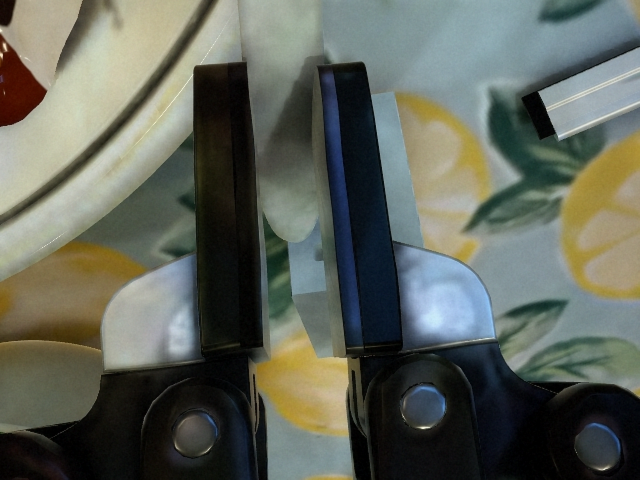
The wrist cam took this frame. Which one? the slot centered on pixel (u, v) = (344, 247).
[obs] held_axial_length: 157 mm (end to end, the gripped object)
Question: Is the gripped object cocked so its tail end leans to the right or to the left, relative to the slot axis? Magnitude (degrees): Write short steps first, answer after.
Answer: Leading end at (297, 240)
50 mm back along its center line: (280, 81)
If it were straight, that would be at (247, 85)
The difference has a component of 33.4 px to the right
At about 7.04 px/mm, that's 33.4 / 7.04 = 4.7 mm
Its tail end leans asin(4.7 / 50) = 5° that way, so its leading end points to the left
Final answer: right, 5°
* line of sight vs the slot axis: 26°
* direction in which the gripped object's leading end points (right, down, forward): [0.01, 0.45, 0.89]
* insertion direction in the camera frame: [0.11, 0.44, 0.89]
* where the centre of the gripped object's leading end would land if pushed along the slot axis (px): (301, 252)
